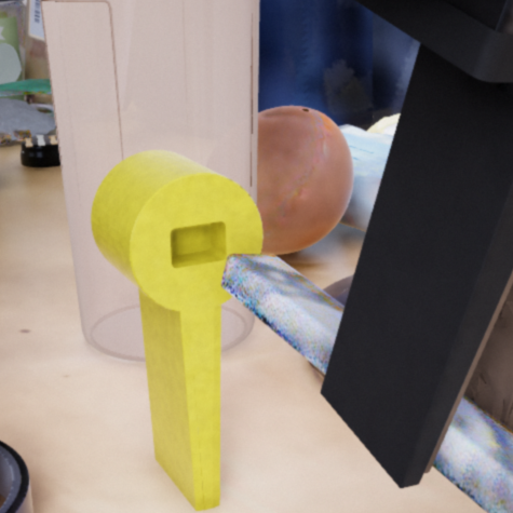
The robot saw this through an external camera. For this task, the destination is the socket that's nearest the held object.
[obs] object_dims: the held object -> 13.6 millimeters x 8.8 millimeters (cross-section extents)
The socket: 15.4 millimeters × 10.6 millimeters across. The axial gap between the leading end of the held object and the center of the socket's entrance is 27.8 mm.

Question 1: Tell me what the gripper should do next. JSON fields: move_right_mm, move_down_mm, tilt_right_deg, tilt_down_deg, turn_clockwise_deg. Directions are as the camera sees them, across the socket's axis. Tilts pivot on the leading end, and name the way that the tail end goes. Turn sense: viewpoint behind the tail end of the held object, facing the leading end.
{"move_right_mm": -0.4, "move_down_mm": 1.5, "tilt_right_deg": -6, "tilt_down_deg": -8, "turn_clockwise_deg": -12}
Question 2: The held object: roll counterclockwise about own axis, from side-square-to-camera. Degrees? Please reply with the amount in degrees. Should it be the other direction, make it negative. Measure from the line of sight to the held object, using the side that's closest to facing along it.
31
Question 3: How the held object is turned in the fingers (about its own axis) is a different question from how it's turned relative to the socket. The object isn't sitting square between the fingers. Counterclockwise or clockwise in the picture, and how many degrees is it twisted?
Clockwise, 6°
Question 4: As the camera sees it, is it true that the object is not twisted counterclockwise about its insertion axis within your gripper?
Yes
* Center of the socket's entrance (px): [198, 244]
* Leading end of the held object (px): [246, 269]
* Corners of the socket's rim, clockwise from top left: [169, 229], [225, 220], [226, 259], [171, 268]
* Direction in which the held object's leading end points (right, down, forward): [-0.46, -0.40, 0.79]
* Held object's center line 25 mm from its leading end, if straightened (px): [297, 302]
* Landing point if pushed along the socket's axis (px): [200, 239]
